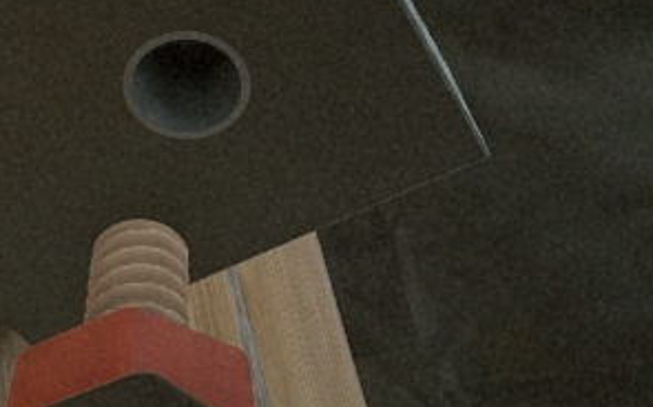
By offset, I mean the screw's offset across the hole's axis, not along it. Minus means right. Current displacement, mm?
4.6 mm

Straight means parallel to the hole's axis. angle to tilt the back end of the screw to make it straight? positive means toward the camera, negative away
-3°

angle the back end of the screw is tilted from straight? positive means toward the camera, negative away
+3°

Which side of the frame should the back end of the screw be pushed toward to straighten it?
Left

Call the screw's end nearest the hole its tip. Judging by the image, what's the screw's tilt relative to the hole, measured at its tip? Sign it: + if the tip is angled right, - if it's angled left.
-3°

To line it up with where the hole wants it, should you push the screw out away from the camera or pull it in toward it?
Pull in

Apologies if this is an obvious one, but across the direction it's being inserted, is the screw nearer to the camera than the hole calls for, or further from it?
further

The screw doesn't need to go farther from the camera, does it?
No, it doesn't.
